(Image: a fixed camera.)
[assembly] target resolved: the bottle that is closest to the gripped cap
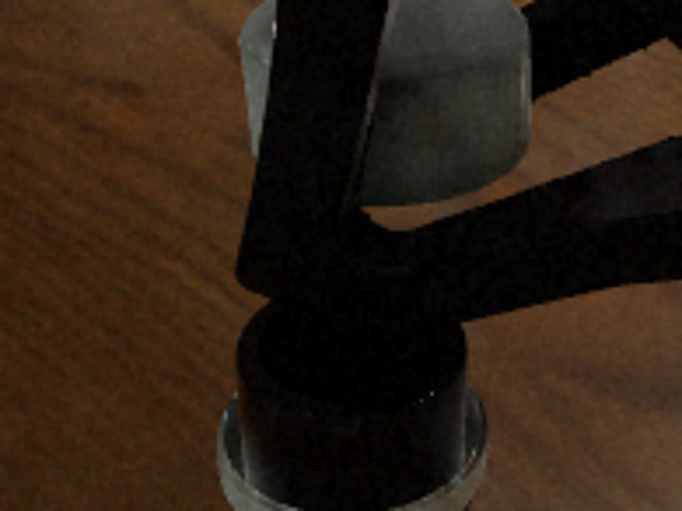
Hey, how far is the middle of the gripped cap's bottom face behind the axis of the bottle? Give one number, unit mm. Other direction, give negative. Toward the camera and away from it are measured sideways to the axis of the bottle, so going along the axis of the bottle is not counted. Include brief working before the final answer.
Bottom at (394, 136), bottle at (353, 341)
Gap along the axis ≈ 16.8 mm
Pushed straight on, it lands at (394, 258)
Its miss has a component of 82.6 px away from the viewer
Scale that way ≈ 5.32 px/mm
Offset = 82.6 / 5.32 = 15.5 mm
Final answer: 15.5
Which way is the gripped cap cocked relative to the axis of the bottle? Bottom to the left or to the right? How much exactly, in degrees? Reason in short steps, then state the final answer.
Bottom at (394, 136)
10 mm back along its center line: (388, 53)
If it were straight, that would be at (394, 55)
The difference has a component of 6.0 px to the left
At about 9.53 px/mm, that's 6.0 / 9.53 = 0.6 mm
Its rear end leans asin(0.6 / 10) = 3° that way, so its bottom points to the right
Final answer: Right, 3 degrees
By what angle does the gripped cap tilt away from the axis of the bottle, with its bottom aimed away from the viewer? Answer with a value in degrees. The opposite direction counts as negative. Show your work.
Bottom at (394, 136)
10 mm back along its center line: (388, 53)
If it were straight, that would be at (394, 55)
The difference has a component of 1.3 px away from the viewer
At about 4.24 px/mm, that's 1.3 / 4.24 = 0.3 mm
Its rear end leans asin(0.3 / 10) = 2° that way, so its bottom points toward the viewer
Final answer: -2
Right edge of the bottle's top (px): (469, 339)
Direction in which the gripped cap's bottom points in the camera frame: [-0.06, 0.83, 0.55]
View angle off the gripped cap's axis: 62 degrees
